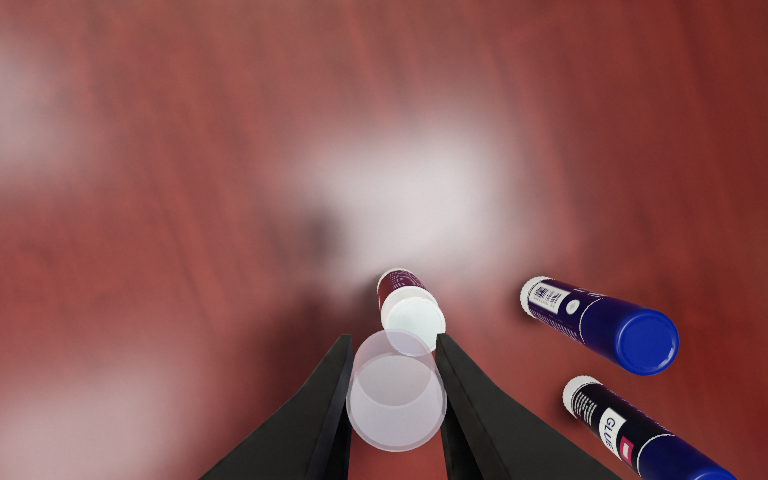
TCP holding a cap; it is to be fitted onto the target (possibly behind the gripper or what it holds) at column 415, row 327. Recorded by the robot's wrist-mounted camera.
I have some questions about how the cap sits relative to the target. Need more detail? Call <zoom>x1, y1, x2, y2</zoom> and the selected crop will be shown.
<zoom>310, 300, 480, 470</zoom>
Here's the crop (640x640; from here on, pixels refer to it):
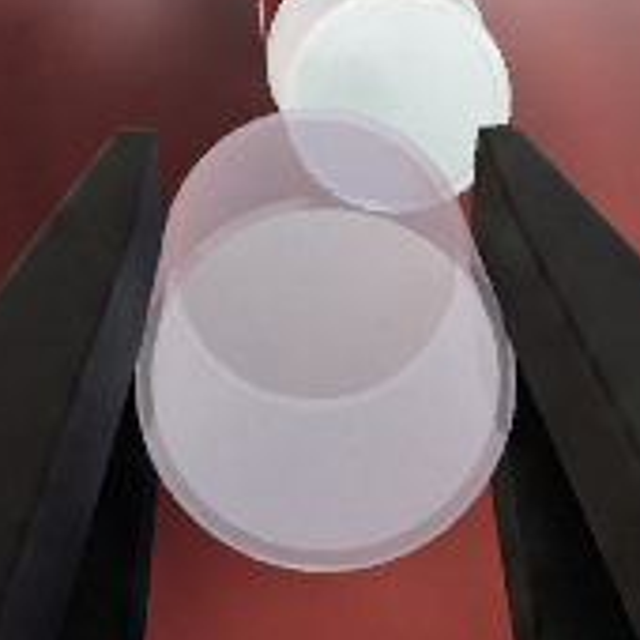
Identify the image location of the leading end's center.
(315, 259)
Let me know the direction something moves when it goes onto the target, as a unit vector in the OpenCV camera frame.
[-0.04, -0.04, 1.00]
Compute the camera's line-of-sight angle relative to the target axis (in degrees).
16°
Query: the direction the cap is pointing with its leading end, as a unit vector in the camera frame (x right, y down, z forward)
[0.00, -0.03, 1.00]
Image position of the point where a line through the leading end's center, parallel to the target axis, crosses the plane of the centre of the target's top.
(299, 165)
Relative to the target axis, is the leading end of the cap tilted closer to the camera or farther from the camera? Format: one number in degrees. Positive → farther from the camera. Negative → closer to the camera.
1
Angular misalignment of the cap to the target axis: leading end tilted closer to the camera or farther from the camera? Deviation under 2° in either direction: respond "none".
none
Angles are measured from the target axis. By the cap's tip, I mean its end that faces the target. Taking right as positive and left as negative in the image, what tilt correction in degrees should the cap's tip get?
-2°
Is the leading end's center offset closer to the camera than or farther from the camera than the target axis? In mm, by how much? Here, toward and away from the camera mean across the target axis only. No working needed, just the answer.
Farther, 3 mm
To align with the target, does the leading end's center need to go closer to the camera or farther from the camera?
Closer
